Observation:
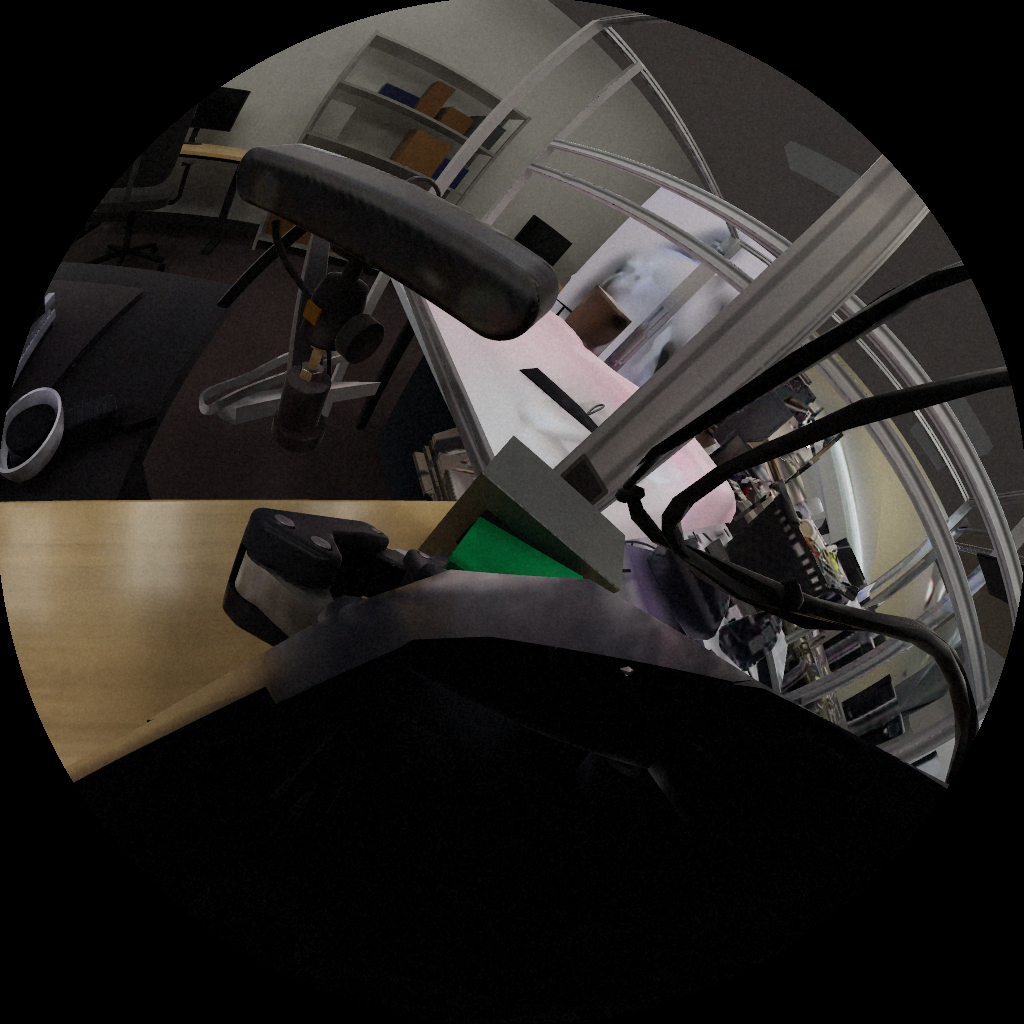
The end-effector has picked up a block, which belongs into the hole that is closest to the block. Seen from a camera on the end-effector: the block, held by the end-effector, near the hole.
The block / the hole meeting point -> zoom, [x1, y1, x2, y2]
[440, 430, 650, 640]
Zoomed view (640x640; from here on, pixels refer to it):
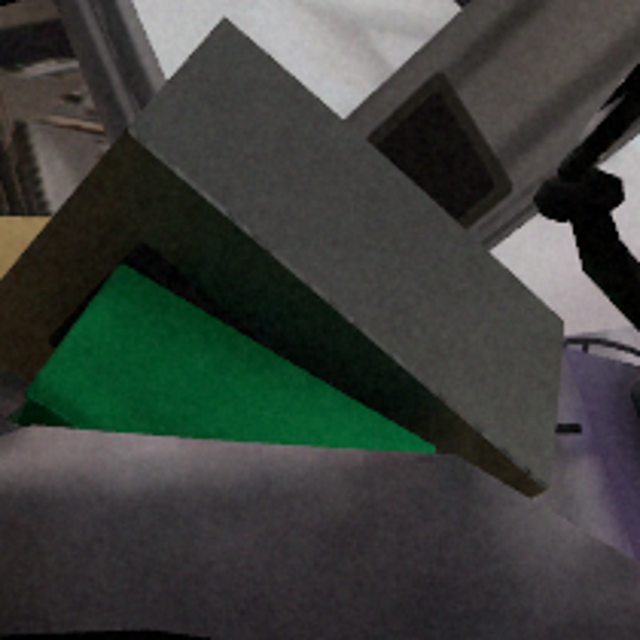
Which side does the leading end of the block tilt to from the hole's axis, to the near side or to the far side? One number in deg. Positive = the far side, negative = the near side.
3
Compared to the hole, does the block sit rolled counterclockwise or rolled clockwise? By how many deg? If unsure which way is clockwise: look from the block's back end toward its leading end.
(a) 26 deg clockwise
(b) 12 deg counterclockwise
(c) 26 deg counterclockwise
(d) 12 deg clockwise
b
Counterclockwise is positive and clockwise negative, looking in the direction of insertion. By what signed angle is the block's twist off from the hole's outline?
+12°
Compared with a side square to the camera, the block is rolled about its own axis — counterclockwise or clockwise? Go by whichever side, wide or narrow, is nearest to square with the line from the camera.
Clockwise
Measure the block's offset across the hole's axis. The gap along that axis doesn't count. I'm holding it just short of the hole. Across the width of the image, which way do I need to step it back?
To the left.
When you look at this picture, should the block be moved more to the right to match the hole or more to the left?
left
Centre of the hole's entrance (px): (230, 407)
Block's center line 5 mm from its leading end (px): (233, 430)
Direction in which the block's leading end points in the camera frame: [0.29, -0.49, 0.82]
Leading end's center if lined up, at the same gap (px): (226, 416)
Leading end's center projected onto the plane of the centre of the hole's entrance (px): (245, 404)
